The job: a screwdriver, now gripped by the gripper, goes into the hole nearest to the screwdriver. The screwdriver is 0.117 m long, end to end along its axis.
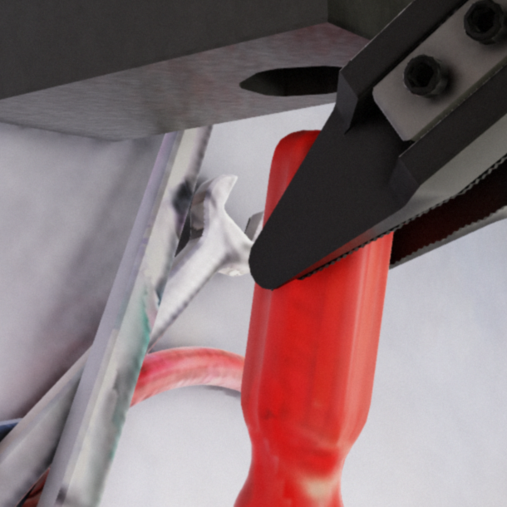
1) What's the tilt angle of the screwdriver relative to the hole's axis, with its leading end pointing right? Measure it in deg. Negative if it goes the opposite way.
10.9

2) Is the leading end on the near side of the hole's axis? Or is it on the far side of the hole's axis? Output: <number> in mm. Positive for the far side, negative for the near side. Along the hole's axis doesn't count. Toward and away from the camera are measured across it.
-12.6

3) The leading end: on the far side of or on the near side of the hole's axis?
near side

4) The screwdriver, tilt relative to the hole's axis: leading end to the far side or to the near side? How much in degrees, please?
near side, 6.5 degrees

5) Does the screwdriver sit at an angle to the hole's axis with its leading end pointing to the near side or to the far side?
near side
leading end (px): (341, 133)
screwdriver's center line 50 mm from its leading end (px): (296, 440)
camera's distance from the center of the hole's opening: 17.0 cm

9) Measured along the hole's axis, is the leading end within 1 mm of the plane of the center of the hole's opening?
no
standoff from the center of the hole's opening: 11.9 mm
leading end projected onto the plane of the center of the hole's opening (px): (337, 61)
